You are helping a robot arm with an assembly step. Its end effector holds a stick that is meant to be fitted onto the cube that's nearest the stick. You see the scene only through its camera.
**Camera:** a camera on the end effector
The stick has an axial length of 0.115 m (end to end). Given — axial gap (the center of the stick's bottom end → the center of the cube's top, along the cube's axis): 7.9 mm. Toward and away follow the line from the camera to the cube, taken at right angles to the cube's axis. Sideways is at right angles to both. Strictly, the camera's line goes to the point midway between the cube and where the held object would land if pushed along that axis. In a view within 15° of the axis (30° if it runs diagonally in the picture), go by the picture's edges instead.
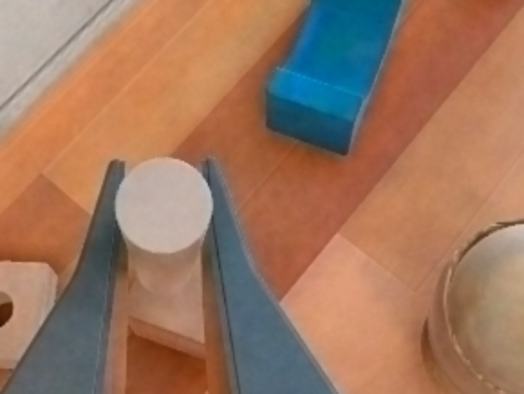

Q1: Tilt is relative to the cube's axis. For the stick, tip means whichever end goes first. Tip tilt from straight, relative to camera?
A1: 11° away from the camera.
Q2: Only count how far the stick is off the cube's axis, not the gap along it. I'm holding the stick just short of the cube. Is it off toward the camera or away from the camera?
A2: It's off away from the camera.
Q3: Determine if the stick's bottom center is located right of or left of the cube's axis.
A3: Left
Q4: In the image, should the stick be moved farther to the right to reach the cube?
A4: Yes
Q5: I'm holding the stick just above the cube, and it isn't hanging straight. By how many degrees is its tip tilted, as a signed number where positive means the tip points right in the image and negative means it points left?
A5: -2°
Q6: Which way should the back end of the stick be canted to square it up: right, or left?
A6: It should be canted left.
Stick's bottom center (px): (164,267)
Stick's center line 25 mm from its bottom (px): (163,257)
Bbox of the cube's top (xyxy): [119, 221, 251, 349]
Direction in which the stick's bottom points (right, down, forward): [-0.04, 0.27, 0.96]
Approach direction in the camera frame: [0.05, 0.43, 0.90]
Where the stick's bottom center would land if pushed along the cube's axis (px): (167,274)
